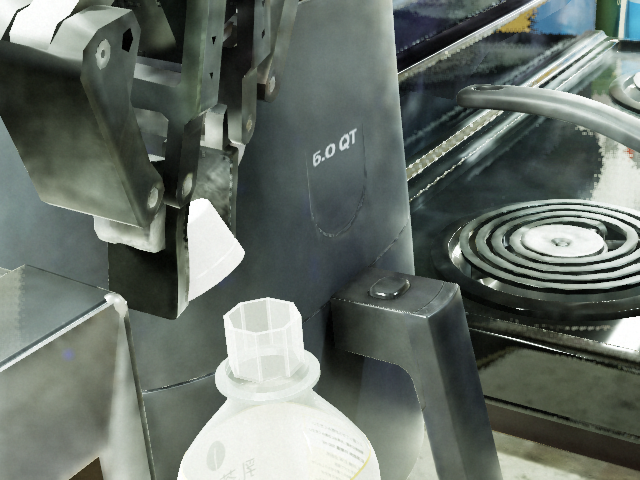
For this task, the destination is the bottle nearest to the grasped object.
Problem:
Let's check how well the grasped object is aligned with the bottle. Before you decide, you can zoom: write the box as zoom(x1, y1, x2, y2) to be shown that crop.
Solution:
zoom(40, 140, 380, 480)
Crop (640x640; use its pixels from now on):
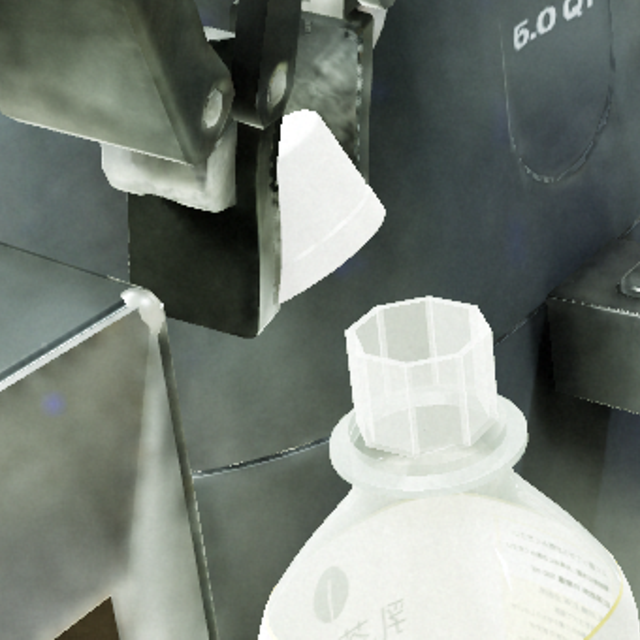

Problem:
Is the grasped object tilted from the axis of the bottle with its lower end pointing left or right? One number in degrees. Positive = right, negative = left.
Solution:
26

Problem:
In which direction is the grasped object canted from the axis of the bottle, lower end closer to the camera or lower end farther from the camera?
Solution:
Closer

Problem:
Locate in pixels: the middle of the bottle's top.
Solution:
[417, 330]

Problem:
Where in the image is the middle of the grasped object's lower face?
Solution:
[307, 260]

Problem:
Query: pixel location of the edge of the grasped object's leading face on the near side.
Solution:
[302, 292]

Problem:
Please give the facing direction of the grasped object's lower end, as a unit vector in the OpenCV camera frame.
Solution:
[0.52, 0.81, 0.27]

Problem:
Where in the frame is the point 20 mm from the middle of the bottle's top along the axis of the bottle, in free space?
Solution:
[406, 219]

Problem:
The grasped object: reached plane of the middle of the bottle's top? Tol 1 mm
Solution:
No

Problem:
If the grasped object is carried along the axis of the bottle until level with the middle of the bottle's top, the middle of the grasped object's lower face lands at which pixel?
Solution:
[318, 345]
